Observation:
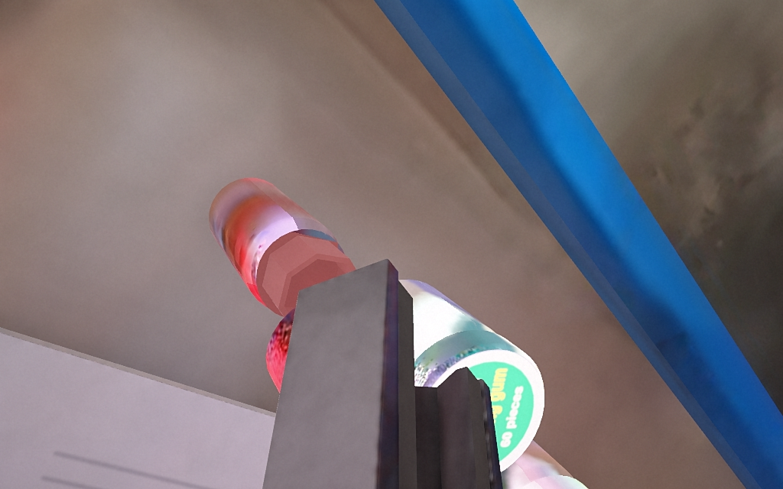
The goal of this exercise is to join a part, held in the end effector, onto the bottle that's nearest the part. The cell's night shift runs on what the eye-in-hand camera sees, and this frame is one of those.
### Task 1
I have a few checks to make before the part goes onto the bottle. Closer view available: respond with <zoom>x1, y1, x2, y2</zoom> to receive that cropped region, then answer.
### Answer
<zoom>220, 220, 450, 450</zoom>
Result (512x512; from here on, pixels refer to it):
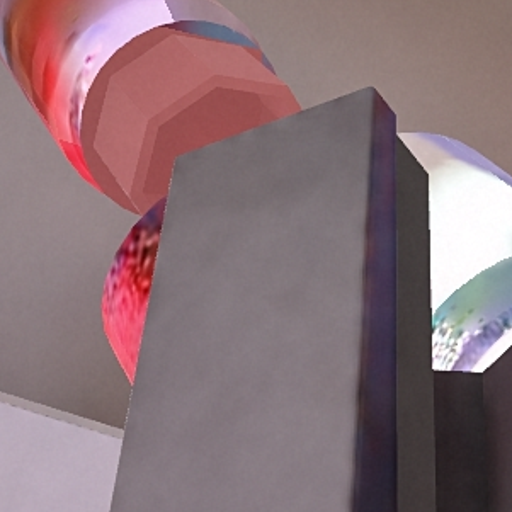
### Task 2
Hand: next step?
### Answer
Swing the part's tail end 4 degrees to the left and 12 degrees toward the top of the picture, pivoting on its leading end. Move the part 6 mm to the right and 4 mm toward the top of the picture. Then push it straight on.
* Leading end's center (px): x=233, y=275
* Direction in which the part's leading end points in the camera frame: [-0.45, -0.45, 0.77]
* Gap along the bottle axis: 18 mm
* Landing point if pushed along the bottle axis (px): x=182, y=212
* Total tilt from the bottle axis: 12 degrees
